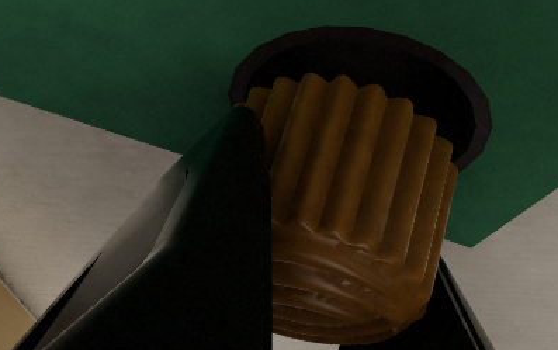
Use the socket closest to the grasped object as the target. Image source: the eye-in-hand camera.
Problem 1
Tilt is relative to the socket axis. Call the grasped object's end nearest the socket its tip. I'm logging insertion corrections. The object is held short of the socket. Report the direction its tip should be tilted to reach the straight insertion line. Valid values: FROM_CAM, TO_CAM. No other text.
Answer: TO_CAM

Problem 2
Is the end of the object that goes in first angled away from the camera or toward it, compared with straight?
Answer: away

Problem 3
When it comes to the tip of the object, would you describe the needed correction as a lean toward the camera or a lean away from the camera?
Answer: Toward

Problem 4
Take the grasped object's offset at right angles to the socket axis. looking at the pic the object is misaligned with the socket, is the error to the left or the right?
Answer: to the left

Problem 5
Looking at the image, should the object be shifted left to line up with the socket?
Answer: No

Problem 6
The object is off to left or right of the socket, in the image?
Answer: Left

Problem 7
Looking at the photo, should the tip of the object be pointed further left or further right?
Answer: It should be pointed further left.

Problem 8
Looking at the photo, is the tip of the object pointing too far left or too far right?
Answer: It's pointing too far right.
